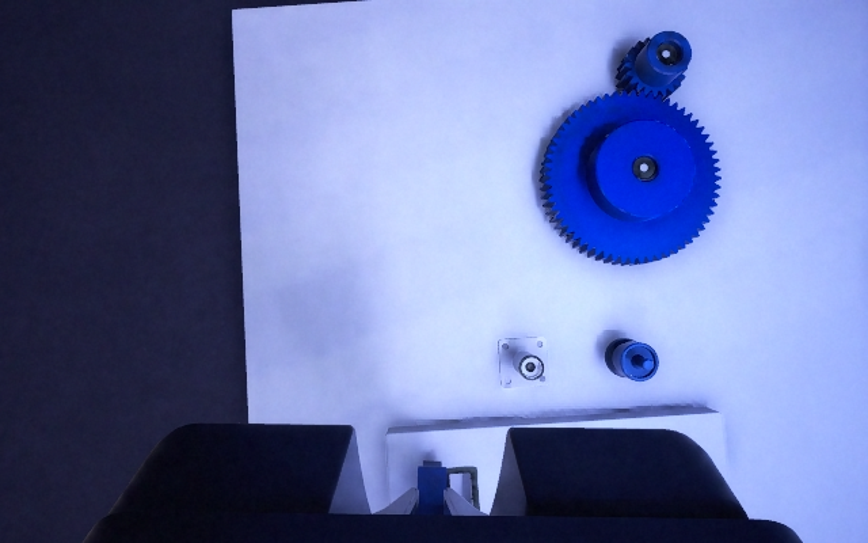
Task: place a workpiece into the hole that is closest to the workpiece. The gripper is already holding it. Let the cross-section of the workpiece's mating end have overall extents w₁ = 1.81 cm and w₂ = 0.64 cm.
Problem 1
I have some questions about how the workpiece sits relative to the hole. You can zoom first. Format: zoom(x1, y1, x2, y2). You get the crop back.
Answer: zoom(350, 403, 490, 543)
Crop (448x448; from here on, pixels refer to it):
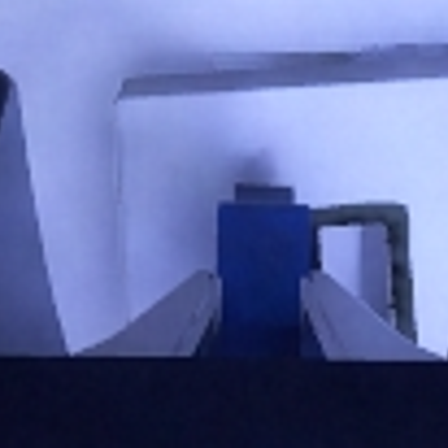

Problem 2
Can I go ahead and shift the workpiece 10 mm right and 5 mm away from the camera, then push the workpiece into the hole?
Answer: No. Roll the workpiece 5.6 degrees counterclockwise, as seen from its tail end. Then make that move, and slide it straight in.

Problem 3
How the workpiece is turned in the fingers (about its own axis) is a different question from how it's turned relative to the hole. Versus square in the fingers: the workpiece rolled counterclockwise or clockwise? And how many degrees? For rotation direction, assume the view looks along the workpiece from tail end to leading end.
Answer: clockwise, 1.4 degrees
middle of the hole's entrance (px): [359, 316]
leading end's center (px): [260, 272]
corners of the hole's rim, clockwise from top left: [318, 226], [388, 222], [400, 407], [330, 412]
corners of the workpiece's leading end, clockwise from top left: [234, 184], [293, 186], [287, 360], [227, 358]
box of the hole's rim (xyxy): [318, 222, 400, 412]
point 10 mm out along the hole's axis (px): [364, 357]
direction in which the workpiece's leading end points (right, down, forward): [0.00, 0.06, 1.00]
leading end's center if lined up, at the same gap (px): [359, 319]
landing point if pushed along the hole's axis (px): [261, 269]
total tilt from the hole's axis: 0.7 degrees
